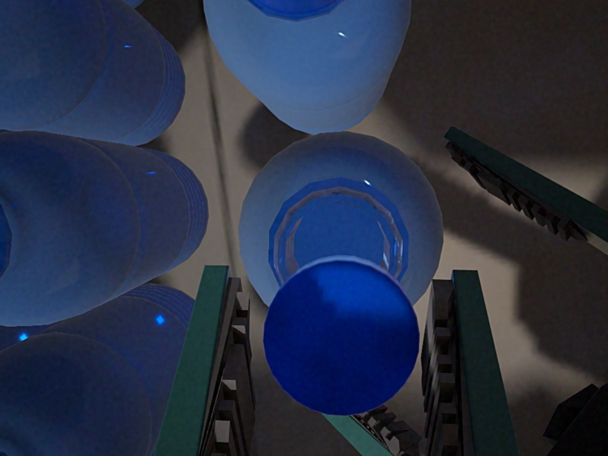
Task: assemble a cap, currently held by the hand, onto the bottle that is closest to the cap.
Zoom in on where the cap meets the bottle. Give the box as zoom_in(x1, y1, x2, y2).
zoom_in(90, 86, 460, 456)
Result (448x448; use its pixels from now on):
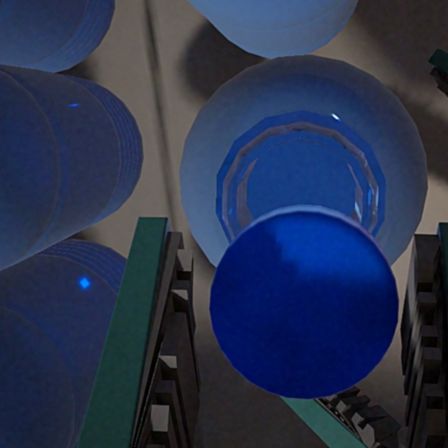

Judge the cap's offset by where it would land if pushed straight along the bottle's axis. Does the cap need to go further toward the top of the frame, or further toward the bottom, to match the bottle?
Further toward the top

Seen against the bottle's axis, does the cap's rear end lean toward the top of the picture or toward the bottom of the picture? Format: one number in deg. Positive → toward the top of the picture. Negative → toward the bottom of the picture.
4

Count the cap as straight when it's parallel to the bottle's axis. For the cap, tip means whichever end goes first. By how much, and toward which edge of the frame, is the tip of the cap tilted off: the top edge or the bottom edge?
4° toward the bottom edge

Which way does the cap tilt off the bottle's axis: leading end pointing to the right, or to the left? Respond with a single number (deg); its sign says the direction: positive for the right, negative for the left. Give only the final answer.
0

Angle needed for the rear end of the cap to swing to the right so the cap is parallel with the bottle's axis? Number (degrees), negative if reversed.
0

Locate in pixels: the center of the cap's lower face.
(304, 294)

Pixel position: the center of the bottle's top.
(299, 204)

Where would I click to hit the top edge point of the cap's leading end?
(304, 204)

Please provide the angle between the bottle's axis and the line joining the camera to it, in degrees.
6°

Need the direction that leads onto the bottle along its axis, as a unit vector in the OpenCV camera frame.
[0.06, -0.06, 1.00]

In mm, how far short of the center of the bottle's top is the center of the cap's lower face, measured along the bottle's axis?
Can't tell exactly when looking along the axis: probably 0 to 5 mm. A side view would help.

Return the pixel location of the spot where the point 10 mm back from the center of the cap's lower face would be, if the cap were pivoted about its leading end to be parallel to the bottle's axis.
(303, 307)

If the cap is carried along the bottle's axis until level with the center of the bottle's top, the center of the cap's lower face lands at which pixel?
(304, 291)
